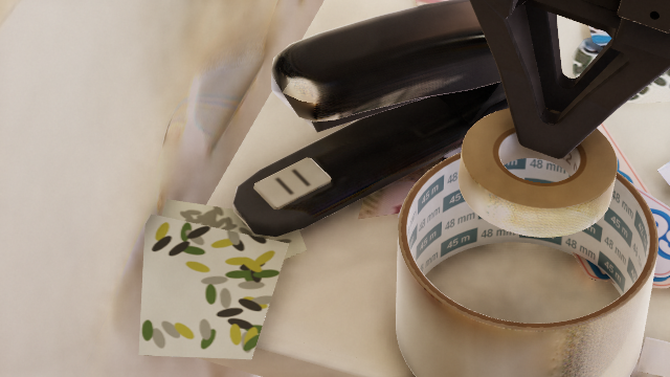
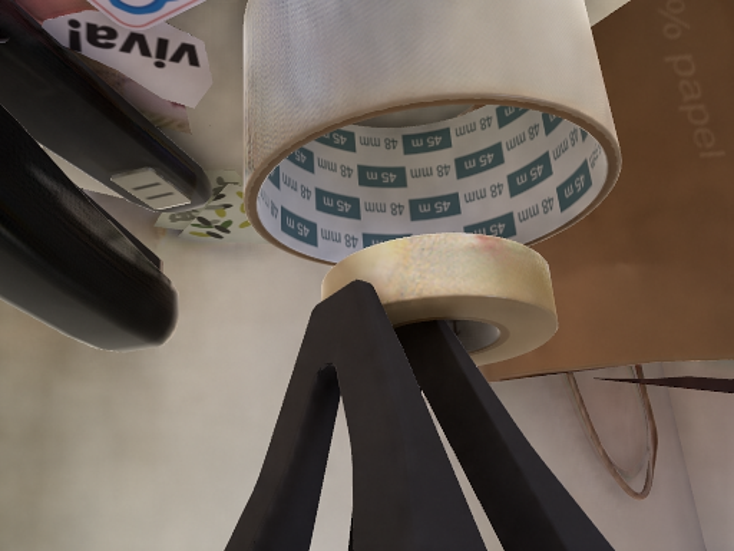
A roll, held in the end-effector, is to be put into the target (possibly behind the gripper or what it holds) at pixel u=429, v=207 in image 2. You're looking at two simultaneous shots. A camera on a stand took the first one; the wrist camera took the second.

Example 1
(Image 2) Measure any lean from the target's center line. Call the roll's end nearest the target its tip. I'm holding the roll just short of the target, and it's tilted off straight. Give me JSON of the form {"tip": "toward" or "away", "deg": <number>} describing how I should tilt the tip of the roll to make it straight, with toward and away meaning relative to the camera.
{"tip": "toward", "deg": 4.4}

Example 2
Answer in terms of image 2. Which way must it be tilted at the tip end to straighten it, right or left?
left

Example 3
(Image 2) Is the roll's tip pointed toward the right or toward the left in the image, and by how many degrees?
Toward the right, 1.6°

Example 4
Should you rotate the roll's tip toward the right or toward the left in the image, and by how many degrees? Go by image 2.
Toward the left, 1.6°

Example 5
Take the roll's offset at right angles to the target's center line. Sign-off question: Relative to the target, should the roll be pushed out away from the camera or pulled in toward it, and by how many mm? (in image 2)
Out away from the camera, 2 mm

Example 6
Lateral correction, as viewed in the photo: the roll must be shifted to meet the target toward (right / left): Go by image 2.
Right

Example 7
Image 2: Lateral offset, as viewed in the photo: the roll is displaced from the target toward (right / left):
Left
